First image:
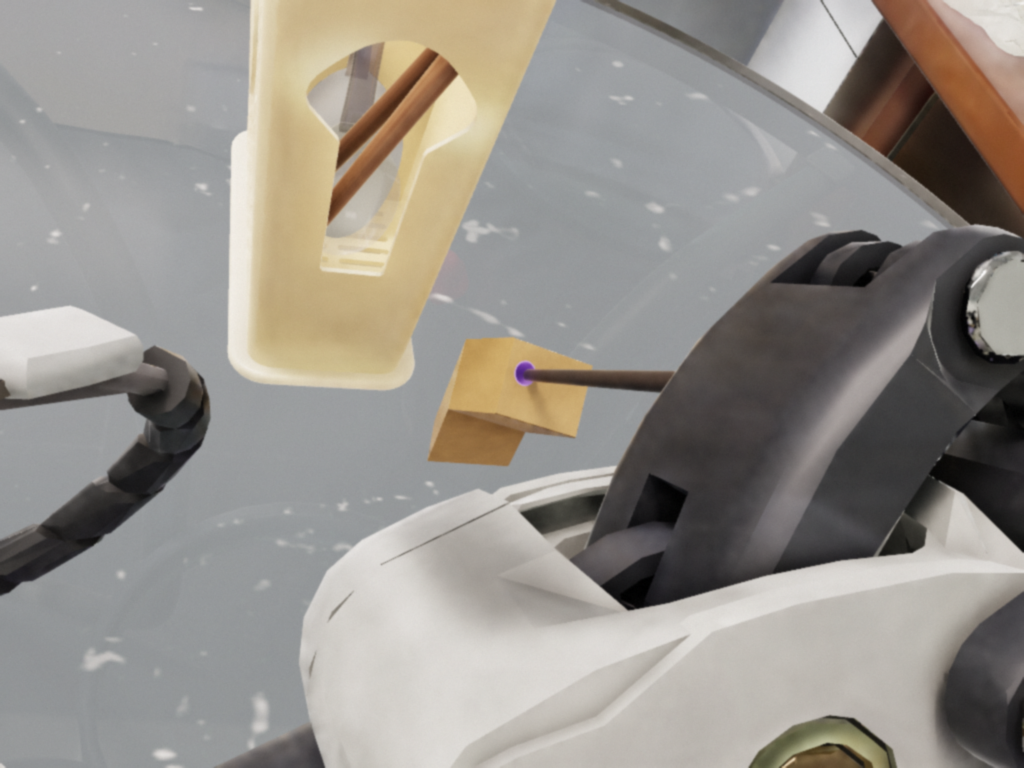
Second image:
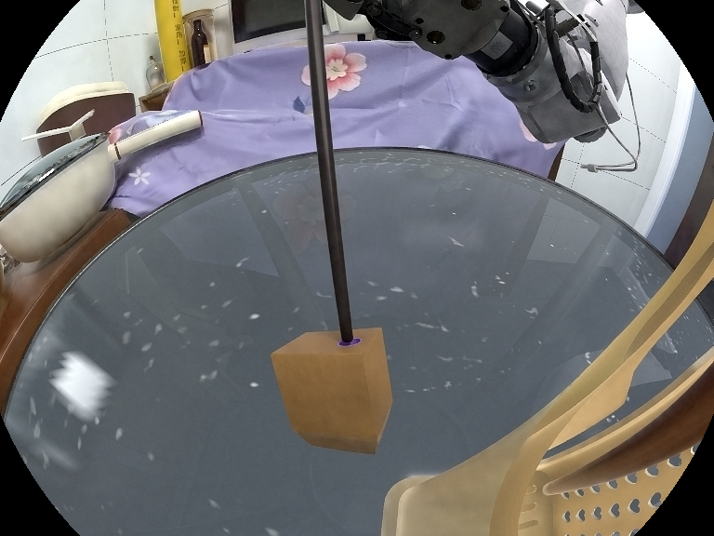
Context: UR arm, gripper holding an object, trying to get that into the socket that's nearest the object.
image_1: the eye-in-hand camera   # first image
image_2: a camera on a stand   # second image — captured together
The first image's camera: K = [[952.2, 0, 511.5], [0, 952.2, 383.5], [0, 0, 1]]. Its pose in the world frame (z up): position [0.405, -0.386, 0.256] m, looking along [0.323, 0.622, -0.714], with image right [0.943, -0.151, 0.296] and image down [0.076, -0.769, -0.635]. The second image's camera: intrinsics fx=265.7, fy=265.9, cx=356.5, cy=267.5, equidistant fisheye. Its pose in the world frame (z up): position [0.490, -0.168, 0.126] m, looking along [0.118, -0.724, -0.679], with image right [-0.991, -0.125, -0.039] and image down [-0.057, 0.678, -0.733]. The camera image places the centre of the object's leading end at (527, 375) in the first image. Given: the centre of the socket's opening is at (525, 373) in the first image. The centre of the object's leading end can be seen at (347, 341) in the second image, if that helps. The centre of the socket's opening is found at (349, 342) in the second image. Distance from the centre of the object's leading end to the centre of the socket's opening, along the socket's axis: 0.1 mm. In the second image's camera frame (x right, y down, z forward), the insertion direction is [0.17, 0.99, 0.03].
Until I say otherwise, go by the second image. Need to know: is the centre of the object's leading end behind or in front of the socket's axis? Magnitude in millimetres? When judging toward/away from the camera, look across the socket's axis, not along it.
behind, 1 mm
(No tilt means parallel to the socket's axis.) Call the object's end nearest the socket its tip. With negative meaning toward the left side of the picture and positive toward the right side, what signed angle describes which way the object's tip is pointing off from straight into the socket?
-3°
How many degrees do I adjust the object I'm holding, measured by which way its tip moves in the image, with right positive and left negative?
3°
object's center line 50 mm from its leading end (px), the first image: (625, 379)
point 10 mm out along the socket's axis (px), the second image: (343, 310)
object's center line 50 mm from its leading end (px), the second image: (328, 178)
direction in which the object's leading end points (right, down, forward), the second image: [0.12, 0.99, 0.02]
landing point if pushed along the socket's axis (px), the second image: (347, 341)
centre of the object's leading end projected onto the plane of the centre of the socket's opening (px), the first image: (526, 375)
